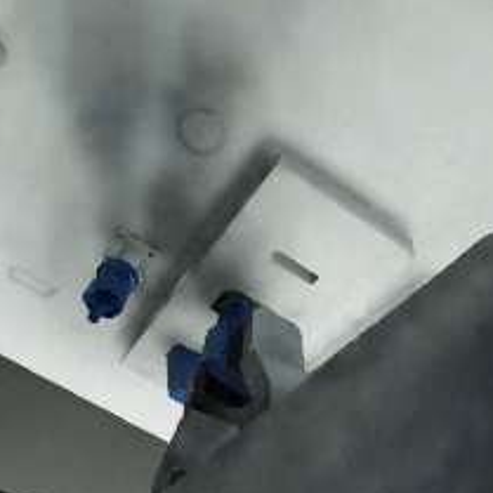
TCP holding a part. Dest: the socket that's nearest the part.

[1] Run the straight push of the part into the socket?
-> Not yet. Swing the part's tail end 4° to the left, pivoting on its leading end. Then slide it straight in.

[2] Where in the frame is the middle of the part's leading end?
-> (245, 317)

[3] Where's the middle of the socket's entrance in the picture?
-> (246, 313)

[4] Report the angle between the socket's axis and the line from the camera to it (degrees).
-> 45°

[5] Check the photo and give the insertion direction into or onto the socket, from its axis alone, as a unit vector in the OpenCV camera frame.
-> [0.20, -0.58, 0.79]

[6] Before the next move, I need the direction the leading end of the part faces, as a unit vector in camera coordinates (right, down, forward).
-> [0.14, -0.58, 0.80]

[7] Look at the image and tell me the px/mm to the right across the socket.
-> 2.8

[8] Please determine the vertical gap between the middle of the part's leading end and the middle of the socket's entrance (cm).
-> 0.22 cm

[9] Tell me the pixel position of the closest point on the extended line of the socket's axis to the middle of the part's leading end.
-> (245, 317)
